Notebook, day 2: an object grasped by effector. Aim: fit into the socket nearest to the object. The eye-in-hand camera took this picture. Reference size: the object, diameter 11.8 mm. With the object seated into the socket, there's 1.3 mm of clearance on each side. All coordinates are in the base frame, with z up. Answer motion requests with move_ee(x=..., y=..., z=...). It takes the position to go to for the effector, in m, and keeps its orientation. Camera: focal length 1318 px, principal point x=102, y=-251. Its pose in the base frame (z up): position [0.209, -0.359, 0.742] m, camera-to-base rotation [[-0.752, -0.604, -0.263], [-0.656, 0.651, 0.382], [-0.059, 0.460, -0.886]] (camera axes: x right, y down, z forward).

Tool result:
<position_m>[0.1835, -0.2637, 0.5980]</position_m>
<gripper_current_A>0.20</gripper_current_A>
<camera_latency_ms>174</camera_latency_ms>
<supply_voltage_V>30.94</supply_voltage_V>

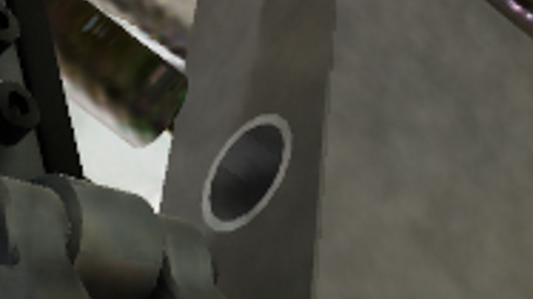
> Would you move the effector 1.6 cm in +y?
move_ee(x=0.1835, y=-0.2477, z=0.5980)

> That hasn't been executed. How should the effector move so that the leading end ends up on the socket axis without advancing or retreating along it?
move_ee(x=0.1835, y=-0.2656, z=0.6005)
